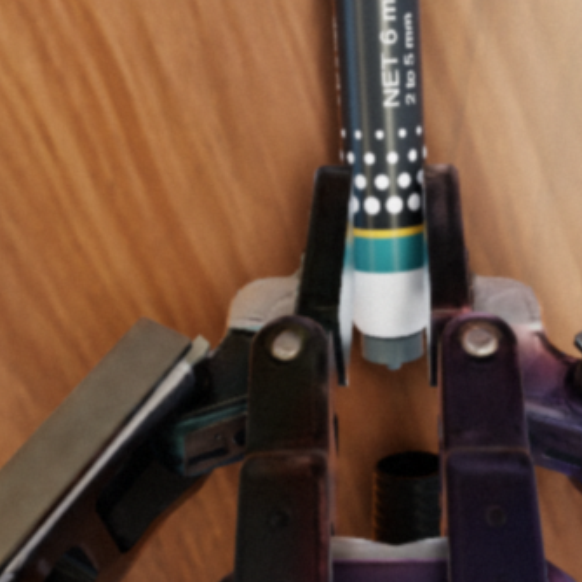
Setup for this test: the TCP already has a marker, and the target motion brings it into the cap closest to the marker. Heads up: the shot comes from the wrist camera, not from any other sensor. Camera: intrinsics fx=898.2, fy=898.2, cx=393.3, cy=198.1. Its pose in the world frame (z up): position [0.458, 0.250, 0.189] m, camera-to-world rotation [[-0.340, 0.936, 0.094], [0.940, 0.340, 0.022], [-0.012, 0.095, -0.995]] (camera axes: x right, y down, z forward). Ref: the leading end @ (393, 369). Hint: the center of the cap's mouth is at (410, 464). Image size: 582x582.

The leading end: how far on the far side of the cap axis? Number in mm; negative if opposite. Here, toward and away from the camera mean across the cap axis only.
1

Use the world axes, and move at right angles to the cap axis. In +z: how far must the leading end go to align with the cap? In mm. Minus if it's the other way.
1

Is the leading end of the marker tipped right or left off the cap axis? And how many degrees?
0°

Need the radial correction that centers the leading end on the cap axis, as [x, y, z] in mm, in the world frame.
[-1.0, 2.3, 0.7]

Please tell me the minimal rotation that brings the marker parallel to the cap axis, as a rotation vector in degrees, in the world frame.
[2, -5, 0]

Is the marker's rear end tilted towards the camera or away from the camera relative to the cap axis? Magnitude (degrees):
6° towards

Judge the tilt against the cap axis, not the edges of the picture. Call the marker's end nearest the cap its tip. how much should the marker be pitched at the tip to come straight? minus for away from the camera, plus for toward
+6°

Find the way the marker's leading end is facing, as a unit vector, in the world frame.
[0.92, 0.38, -0.09]

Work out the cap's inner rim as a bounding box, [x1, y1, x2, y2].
[376, 451, 444, 478]

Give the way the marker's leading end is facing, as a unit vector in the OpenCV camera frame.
[0.05, 0.98, 0.19]

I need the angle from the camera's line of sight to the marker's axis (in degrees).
68

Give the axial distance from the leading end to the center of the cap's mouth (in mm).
20

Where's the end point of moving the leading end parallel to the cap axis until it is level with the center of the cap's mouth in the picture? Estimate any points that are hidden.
(398, 463)
